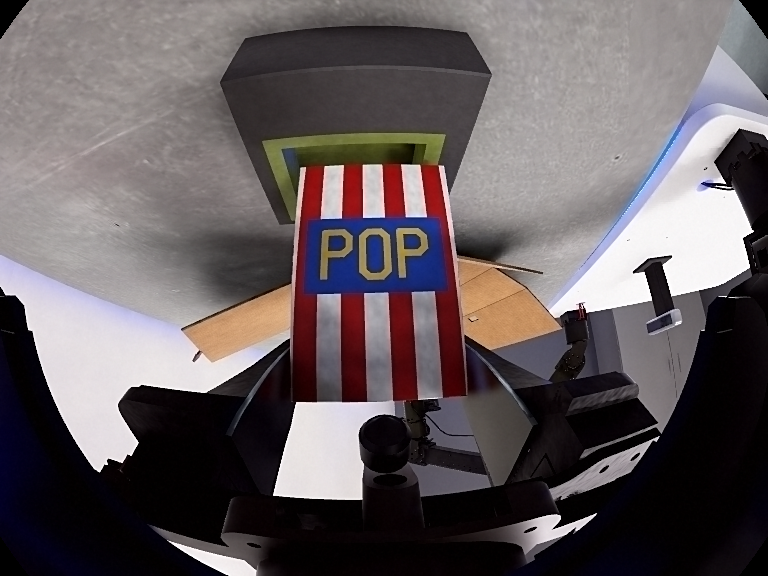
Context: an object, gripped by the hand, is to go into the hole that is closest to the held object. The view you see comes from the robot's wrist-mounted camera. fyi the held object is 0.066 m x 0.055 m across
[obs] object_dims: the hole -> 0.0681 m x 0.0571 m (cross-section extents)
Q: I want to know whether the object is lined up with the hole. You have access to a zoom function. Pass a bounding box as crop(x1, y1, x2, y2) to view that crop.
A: crop(170, 20, 620, 470)
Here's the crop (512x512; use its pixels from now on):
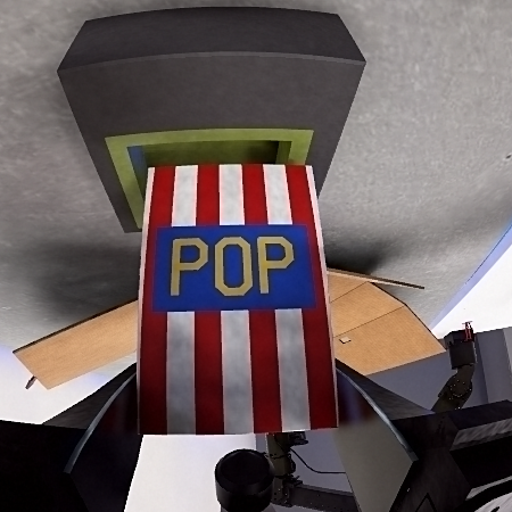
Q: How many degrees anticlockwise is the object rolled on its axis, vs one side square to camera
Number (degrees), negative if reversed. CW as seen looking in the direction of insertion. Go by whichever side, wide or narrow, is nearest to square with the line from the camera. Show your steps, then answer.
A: Across its leading end, its midline runs from (159, 206) to (300, 204)
Square to the camera, that would run from (159, 207) to (300, 203)
So it's rolled about 1° clockwise
Final answer: -1
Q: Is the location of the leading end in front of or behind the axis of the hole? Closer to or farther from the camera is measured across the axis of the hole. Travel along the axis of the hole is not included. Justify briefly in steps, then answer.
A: Leading end at (229, 203), hole at (210, 184)
Gap along the axis ≈ 9.9 mm
Pushed straight in, it lands at (229, 187)
Its miss has a component of 3.8 px away from the viewer
Scale that way ≈ 1.31 px/mm
Offset = 3.8 / 1.31 = 2.9 mm
Final answer: Behind
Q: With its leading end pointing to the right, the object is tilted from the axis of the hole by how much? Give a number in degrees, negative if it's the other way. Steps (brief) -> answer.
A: Leading end at (229, 203)
50 mm back along its center line: (232, 306)
If it were straight, that would be at (235, 306)
The difference has a component of 2.2 px to the left
At about 2.5 px/mm, that's 2.2 / 2.5 = 0.9 mm
Its tail end leans asin(0.9 / 50) = 1° that way, so its leading end points to the right
Final answer: 1
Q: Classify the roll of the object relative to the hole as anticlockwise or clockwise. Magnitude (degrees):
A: 0 degrees
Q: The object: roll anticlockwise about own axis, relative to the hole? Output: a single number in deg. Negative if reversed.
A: 0
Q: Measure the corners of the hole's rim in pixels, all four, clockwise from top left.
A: (126, 146), (292, 140), (275, 216), (149, 221)
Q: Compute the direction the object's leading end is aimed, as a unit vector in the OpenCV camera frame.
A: [-0.04, -0.94, 0.34]
